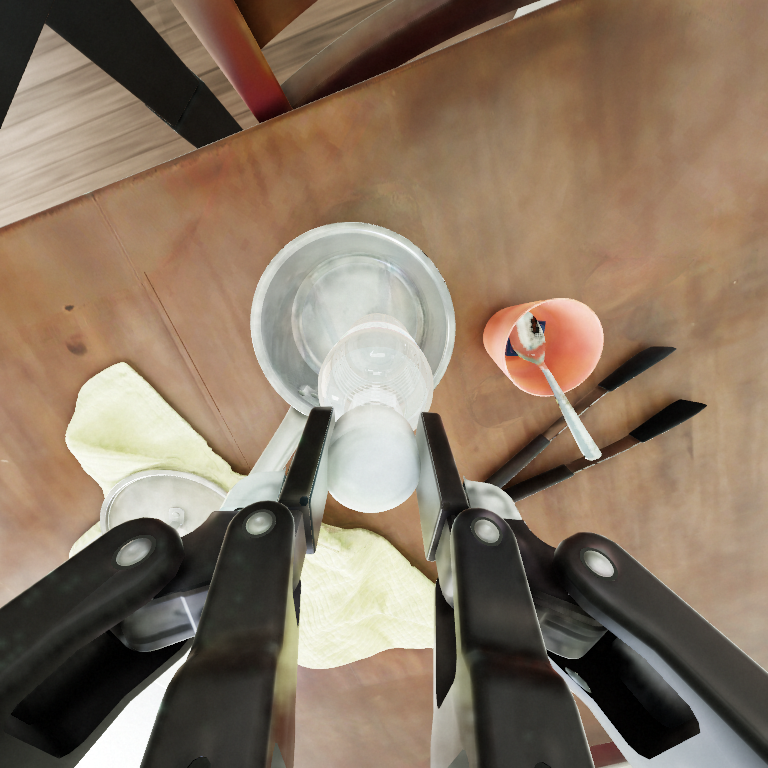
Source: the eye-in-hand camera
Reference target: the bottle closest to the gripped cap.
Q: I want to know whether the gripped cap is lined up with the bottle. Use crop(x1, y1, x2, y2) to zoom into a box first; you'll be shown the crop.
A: crop(280, 350, 450, 520)
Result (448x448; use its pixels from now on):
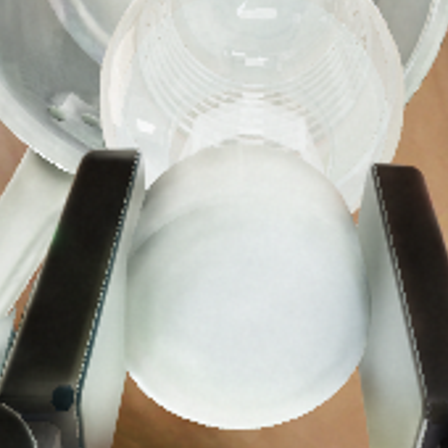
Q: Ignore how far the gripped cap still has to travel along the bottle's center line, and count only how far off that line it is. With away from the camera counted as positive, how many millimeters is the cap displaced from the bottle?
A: -1.6 mm
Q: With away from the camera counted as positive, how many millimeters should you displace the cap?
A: 1.6 mm
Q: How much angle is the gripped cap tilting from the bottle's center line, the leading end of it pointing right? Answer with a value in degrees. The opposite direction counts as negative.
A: -1
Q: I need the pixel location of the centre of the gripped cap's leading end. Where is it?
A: (242, 251)
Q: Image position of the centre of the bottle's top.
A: (248, 197)
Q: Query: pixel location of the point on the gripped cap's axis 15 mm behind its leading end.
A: (241, 314)
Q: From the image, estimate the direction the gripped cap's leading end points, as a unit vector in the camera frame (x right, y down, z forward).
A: [-0.03, -0.27, 0.96]
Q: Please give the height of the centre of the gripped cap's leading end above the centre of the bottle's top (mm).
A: 19.9 mm
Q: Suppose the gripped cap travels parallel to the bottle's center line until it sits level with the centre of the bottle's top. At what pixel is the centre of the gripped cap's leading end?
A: (246, 188)
